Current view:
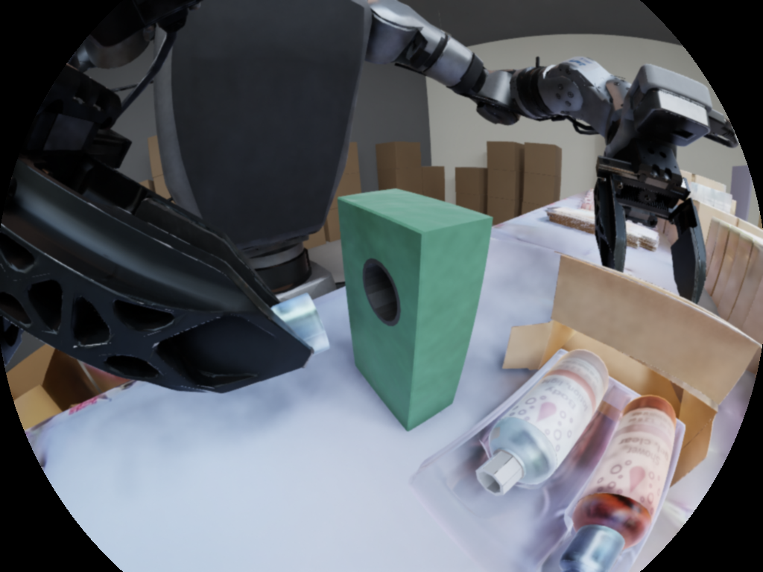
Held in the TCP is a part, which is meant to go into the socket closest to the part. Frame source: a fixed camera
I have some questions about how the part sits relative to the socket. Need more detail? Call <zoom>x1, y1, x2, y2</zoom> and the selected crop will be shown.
<zoom>270, 210, 440, 380</zoom>
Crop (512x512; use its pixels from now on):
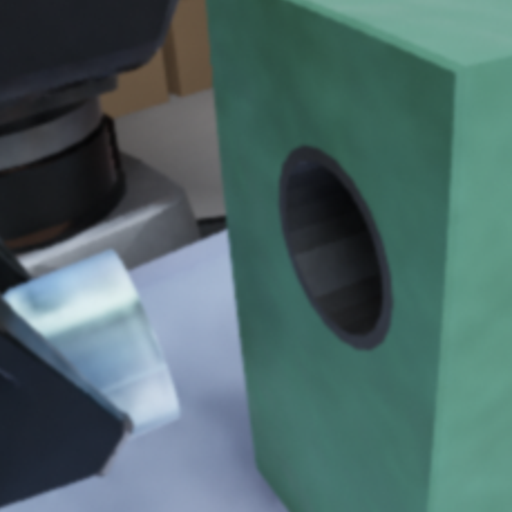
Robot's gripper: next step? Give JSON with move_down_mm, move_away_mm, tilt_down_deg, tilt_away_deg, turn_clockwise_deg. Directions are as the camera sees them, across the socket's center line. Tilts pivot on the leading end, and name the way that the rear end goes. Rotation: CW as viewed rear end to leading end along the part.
{"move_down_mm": -1.6, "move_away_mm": -0.9, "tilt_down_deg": -3, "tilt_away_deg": -3, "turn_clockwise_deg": 0}
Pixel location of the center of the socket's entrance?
[330, 249]
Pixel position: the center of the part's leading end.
[144, 333]
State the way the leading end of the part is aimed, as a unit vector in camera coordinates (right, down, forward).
[0.85, -0.34, 0.39]
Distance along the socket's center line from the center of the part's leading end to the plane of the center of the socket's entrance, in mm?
20.8 mm
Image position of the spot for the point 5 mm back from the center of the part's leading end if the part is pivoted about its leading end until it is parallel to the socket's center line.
[95, 350]
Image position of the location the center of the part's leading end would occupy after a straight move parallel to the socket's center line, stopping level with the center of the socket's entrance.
[331, 265]
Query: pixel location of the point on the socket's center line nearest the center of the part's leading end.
[140, 316]
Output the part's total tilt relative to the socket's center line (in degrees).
4.1
